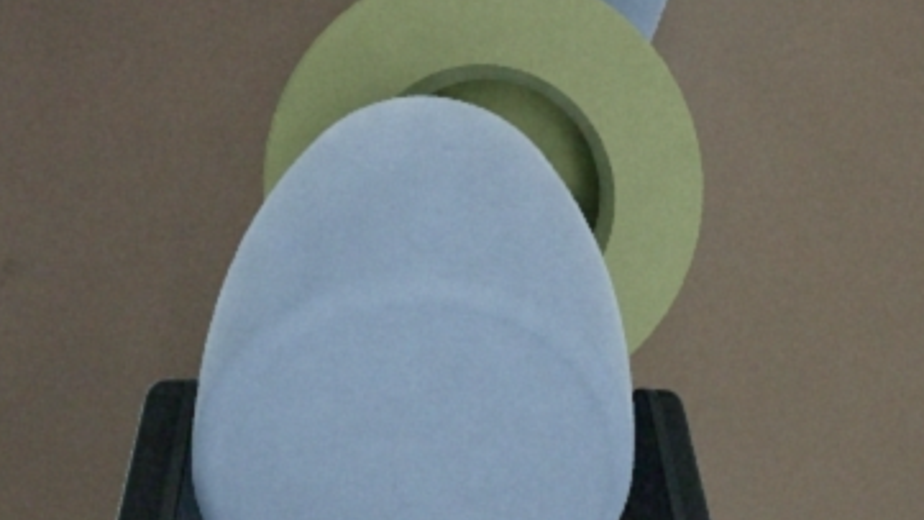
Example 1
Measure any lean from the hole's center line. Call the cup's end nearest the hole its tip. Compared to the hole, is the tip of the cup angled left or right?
Left.
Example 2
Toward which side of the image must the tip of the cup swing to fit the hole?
Right
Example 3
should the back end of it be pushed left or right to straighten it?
left
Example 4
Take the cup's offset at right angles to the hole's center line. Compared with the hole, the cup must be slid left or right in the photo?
Right
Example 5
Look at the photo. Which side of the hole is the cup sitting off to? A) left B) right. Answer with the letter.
A
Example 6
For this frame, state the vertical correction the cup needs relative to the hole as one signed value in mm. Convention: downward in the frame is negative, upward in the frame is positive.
+10 mm
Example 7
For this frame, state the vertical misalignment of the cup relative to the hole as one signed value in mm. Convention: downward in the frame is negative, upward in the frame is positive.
-10 mm
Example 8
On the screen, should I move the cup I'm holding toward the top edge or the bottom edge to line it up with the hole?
top
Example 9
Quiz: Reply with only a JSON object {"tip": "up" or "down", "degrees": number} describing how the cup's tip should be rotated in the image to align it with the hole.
{"tip": "down", "degrees": 8}
